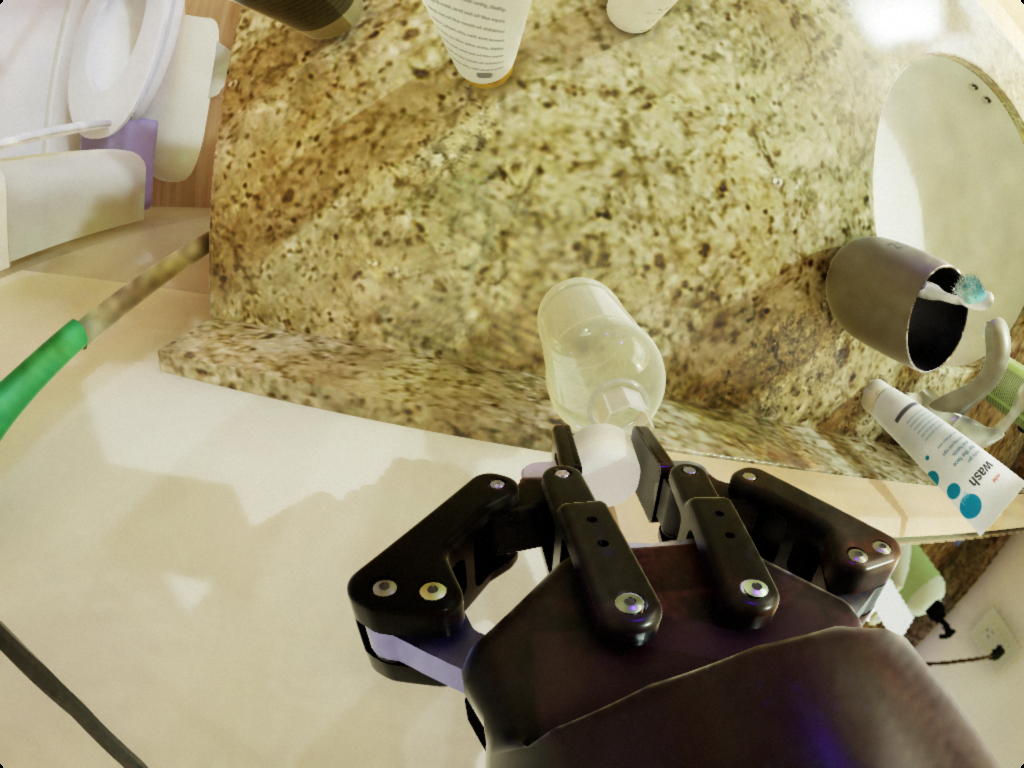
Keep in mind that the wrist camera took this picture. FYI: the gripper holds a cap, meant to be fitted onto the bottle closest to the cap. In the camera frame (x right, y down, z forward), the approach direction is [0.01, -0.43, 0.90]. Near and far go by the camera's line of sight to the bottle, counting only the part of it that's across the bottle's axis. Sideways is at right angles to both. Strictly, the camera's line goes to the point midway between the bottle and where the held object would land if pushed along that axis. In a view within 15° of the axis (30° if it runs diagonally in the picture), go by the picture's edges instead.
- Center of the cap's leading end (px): (598, 452)
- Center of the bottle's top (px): (627, 428)
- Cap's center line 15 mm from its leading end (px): (604, 475)
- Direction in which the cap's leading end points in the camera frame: [0.03, -0.44, 0.90]
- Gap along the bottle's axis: 0.0044 m
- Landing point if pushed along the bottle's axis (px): (597, 446)
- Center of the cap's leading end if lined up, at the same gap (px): (630, 434)
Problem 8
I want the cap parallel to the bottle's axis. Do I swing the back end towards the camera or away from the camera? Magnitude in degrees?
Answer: 0°
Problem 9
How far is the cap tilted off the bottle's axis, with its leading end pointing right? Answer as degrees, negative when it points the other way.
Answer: 1
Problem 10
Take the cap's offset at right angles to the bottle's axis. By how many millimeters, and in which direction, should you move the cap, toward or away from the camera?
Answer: 3.3 mm toward the camera
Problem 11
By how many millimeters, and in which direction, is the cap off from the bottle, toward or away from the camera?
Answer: 3.3 mm away from the camera
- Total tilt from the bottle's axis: 1°
